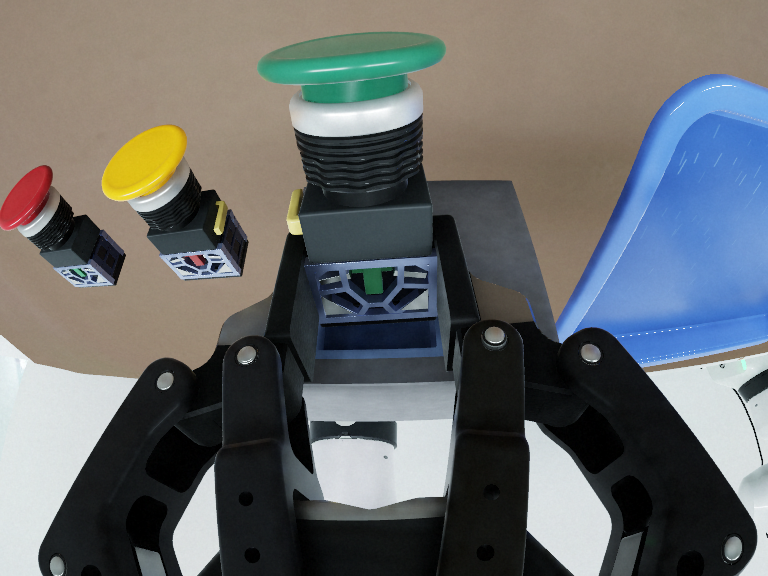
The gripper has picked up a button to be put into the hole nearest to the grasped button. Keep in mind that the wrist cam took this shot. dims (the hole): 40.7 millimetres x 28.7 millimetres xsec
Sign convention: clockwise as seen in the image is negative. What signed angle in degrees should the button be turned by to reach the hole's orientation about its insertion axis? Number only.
-2

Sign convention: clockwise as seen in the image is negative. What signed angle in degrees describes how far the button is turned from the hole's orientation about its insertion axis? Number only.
2

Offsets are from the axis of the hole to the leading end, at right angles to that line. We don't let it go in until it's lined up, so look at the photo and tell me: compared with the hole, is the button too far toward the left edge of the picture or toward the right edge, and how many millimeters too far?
Toward the right edge, 2 mm

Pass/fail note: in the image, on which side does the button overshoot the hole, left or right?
Right

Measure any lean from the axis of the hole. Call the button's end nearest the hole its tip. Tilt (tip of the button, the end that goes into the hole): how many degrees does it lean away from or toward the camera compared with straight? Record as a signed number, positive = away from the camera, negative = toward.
-11°
